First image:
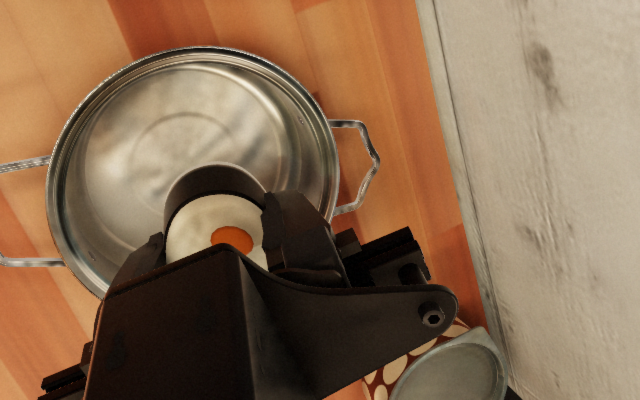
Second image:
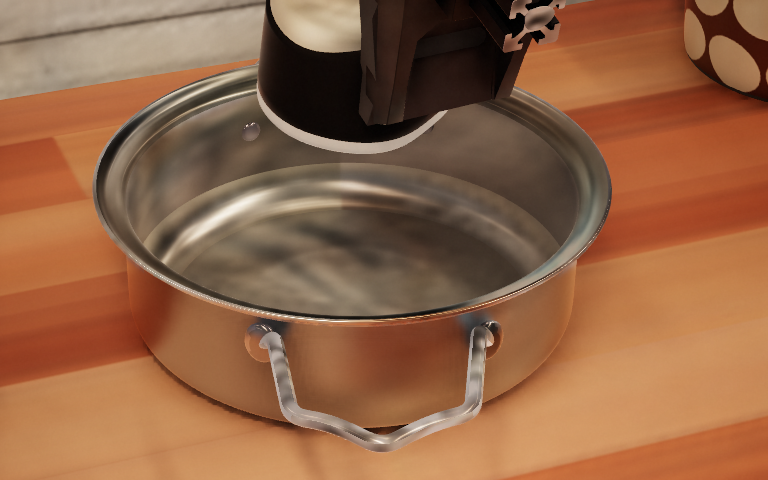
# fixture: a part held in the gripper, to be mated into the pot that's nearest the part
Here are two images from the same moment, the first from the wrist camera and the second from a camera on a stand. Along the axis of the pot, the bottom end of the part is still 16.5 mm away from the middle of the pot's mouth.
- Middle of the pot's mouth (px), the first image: (204, 195)
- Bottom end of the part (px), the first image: (220, 214)
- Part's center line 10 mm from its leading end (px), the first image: (222, 230)
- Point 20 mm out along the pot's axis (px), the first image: (218, 217)
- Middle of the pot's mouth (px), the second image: (352, 176)
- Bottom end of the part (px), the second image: (356, 96)
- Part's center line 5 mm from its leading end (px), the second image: (359, 75)
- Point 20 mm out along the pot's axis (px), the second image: (353, 83)
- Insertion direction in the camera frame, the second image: [-0.02, 0.84, 0.54]
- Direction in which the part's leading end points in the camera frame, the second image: [-0.13, 0.73, 0.67]
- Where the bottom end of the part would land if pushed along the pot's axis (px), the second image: (355, 172)
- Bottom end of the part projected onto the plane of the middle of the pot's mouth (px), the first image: (208, 196)

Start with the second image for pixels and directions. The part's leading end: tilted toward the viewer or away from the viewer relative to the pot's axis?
Away

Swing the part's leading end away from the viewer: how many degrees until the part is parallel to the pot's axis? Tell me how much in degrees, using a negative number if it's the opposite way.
-10

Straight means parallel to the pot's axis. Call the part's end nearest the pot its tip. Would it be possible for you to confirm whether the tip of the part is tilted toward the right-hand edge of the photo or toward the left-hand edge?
It is tilted toward the left-hand edge.

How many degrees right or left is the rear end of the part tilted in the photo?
6° right.

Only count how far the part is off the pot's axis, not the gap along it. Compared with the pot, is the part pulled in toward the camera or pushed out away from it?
Pushed out

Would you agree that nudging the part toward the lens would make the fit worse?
No

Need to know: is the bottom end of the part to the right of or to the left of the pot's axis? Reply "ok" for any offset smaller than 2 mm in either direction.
ok
